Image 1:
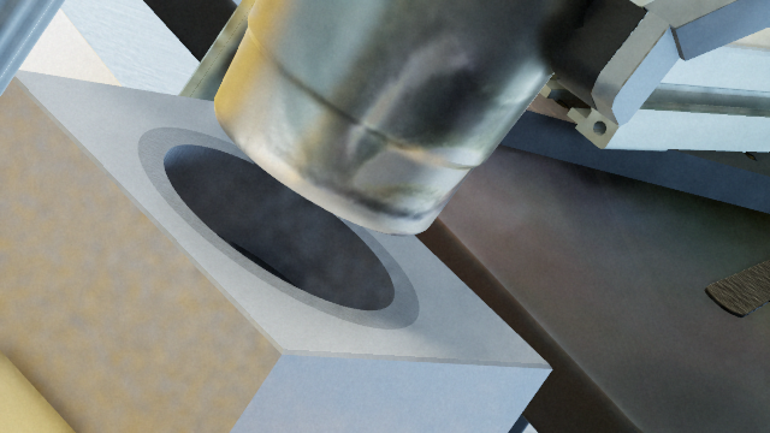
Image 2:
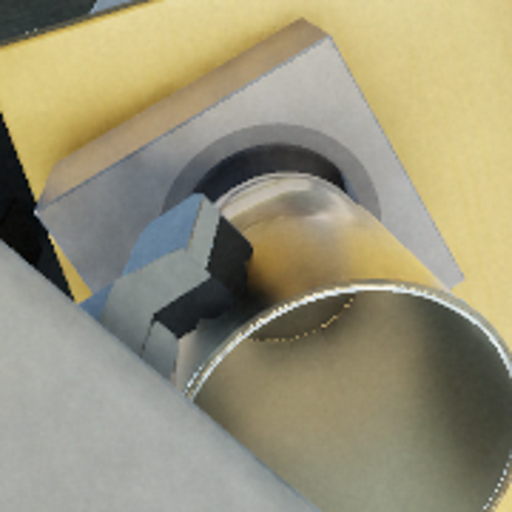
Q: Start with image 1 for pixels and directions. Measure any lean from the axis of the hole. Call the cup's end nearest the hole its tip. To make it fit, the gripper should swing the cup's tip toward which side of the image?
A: Left

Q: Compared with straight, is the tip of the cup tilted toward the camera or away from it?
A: The tip is tilted 2° toward the camera.
